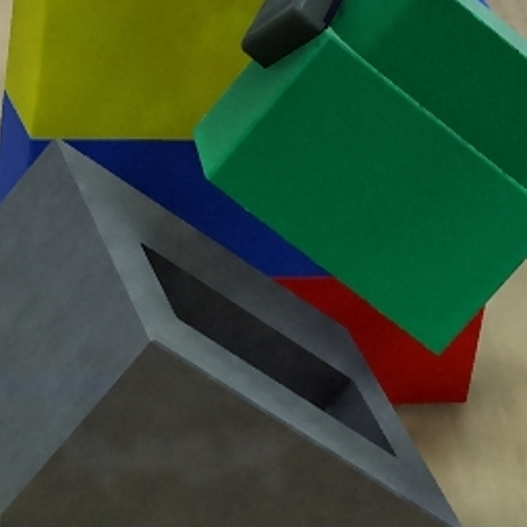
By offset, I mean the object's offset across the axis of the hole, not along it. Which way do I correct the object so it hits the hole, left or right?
right

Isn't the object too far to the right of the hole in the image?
No

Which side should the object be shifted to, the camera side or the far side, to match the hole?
The far side, 14.3 mm.

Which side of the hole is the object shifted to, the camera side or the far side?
The camera side, 14.3 mm.
